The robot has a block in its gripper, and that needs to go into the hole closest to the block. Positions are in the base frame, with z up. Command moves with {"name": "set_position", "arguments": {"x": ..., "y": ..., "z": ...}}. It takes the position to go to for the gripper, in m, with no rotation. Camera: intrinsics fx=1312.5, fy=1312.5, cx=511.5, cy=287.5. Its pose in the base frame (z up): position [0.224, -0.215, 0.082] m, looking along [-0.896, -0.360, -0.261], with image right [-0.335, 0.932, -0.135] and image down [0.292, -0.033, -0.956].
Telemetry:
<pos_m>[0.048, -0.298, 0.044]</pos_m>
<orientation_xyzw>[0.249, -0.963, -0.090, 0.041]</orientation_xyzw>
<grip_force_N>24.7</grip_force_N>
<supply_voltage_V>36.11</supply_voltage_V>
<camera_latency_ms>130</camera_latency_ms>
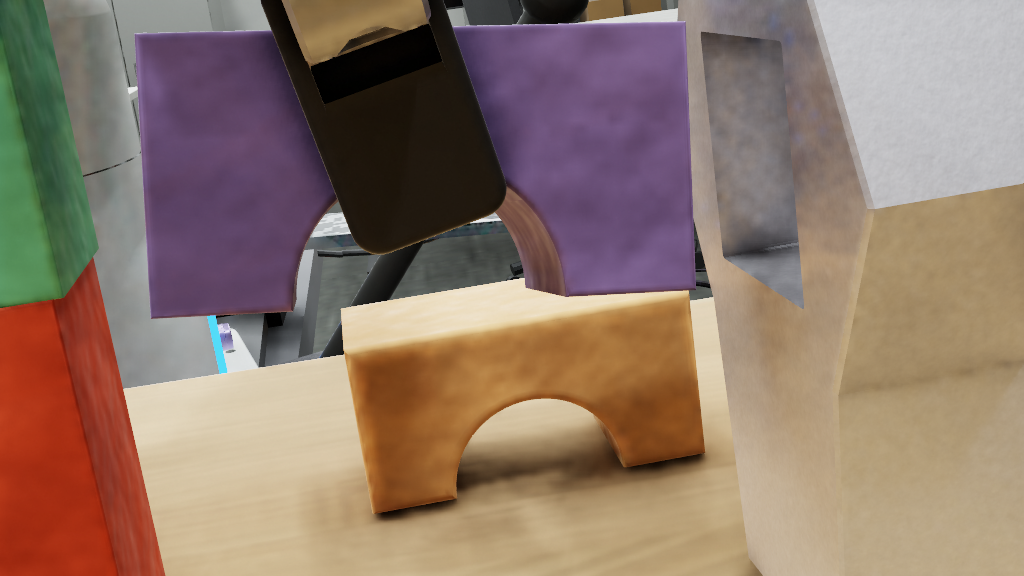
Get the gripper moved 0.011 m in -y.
{"name": "set_position", "arguments": {"x": 0.048, "y": -0.309, "z": 0.044}}
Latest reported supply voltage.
36.11 V
